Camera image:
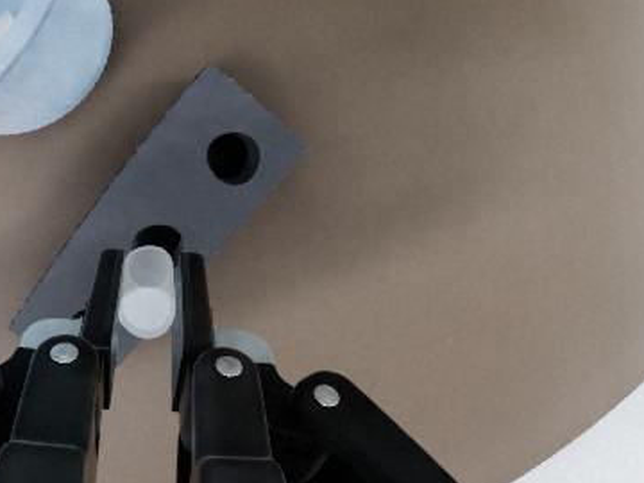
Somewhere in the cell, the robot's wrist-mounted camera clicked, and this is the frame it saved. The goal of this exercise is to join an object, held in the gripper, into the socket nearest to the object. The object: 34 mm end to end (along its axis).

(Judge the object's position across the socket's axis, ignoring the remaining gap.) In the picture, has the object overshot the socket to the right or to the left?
It has overshot to the left.

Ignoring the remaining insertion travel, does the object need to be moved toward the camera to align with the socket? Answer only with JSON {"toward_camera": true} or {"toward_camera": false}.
{"toward_camera": true}

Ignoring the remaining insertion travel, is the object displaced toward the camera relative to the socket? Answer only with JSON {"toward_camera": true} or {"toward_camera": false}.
{"toward_camera": false}
